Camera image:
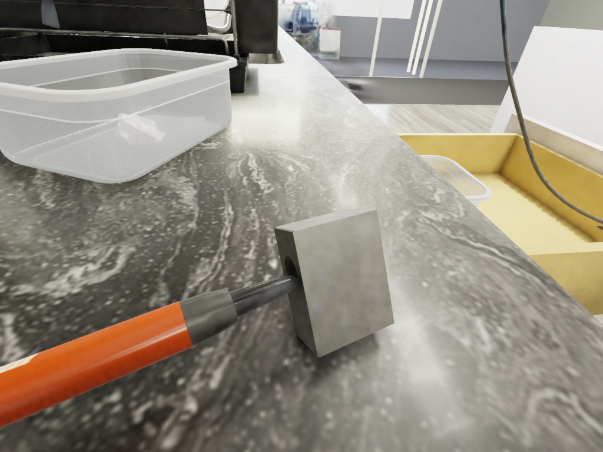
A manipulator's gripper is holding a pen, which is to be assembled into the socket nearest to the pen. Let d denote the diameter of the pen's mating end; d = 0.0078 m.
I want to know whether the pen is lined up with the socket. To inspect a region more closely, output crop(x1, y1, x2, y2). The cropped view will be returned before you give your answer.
crop(200, 220, 330, 350)
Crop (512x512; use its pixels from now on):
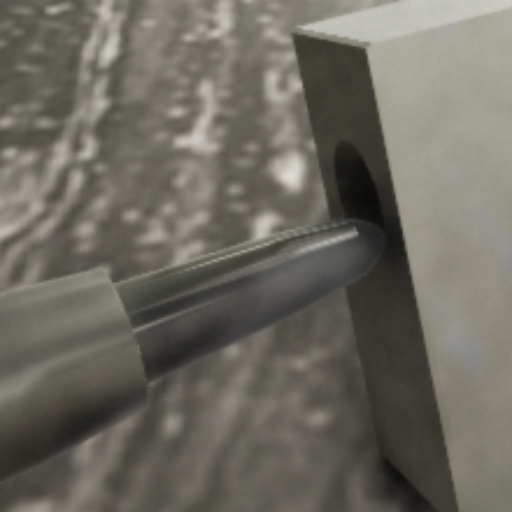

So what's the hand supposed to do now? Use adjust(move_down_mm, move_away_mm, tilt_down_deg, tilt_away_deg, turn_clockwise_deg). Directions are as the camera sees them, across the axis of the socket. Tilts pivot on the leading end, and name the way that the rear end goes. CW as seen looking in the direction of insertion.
adjust(-3.7, 3.1, -3, 3, 0)
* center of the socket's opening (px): (358, 198)
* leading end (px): (380, 235)
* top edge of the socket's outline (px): (340, 140)
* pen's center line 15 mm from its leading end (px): (218, 299)
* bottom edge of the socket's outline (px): (377, 257)
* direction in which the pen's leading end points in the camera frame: [0.86, -0.26, 0.43]

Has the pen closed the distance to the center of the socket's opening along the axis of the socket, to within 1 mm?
yes
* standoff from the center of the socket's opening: 0.1 mm
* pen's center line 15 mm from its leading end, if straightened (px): (214, 291)
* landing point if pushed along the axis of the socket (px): (381, 235)
